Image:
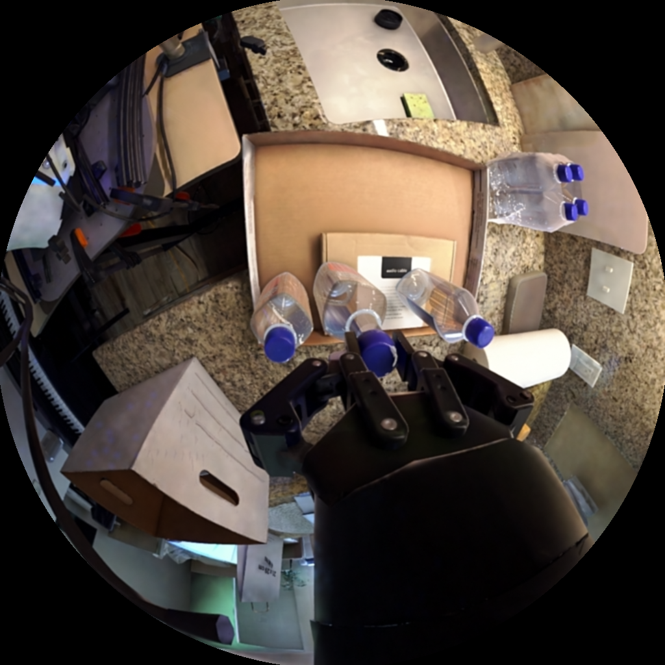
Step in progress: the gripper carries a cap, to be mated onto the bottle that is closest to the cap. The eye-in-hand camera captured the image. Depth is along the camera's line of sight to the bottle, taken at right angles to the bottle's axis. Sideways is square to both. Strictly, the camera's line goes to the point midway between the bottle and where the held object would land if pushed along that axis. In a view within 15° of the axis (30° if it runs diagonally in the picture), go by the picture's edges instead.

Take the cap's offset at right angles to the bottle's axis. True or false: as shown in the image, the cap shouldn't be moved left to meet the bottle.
True

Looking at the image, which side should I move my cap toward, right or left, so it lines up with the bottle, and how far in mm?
Right, 3 mm

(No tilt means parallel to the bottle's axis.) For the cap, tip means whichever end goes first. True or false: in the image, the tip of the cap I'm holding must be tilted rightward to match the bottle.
False

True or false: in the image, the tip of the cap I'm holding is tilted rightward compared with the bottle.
True

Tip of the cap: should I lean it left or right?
Left.

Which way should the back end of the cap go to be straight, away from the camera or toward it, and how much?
Away from the camera, 8 degrees.

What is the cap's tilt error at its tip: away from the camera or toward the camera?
The tip is off by 8° away from the camera.

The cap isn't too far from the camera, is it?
No, it isn't.
